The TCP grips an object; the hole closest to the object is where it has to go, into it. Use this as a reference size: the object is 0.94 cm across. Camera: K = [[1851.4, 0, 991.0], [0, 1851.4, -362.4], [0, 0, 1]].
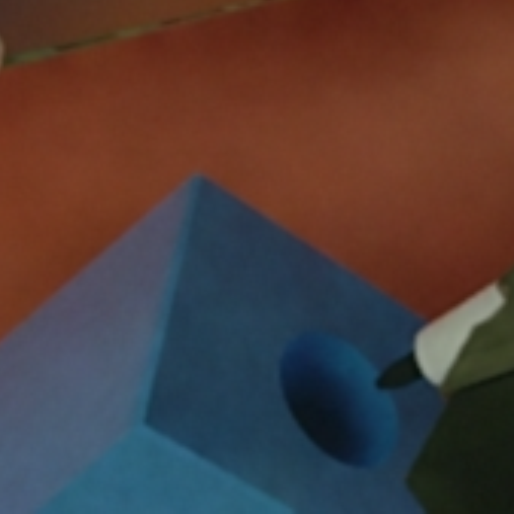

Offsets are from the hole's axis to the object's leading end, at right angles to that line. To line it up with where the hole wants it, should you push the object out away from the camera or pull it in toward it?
Pull in
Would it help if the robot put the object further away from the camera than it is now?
No
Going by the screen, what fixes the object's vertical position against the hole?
Bring it higher
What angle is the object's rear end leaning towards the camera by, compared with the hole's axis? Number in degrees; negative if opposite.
-2
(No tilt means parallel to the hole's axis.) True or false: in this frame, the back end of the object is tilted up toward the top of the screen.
False
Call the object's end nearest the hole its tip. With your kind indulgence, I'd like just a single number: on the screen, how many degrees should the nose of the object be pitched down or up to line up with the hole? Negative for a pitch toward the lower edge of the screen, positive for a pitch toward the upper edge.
-13°
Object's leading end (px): [378, 384]
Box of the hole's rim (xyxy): [279, 332, 397, 467]
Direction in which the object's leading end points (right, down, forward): [-0.88, 0.46, 0.07]
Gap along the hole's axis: 0.002 m
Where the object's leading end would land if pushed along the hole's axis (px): [357, 401]
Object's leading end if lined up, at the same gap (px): [360, 381]
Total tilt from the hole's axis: 13 degrees
